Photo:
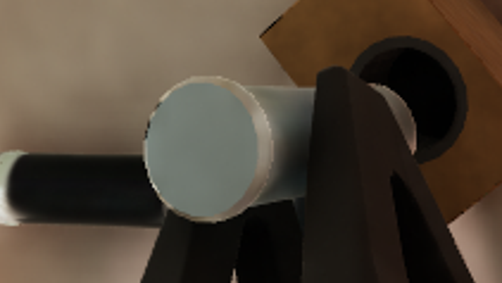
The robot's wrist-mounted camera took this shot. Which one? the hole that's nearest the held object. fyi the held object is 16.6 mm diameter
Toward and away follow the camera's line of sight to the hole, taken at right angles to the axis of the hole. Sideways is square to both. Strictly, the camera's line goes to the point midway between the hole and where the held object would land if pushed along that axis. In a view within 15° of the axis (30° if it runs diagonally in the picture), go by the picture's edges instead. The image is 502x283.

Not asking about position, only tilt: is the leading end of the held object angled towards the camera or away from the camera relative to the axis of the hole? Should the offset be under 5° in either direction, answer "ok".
ok
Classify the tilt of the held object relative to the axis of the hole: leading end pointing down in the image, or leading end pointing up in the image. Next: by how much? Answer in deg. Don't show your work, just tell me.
Down, 8°
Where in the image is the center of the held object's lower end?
(368, 135)
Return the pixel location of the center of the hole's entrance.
(404, 100)
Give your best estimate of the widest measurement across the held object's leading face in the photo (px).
106 px
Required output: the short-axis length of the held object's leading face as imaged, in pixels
96 px
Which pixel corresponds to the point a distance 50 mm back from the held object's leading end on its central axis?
(201, 148)
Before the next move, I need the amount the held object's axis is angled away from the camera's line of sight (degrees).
23°
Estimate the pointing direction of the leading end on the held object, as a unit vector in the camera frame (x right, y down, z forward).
[0.45, 0.12, 0.88]
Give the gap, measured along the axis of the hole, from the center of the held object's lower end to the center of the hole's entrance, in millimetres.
22 mm
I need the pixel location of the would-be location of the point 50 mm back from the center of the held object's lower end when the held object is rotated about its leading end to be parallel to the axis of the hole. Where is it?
(230, 199)
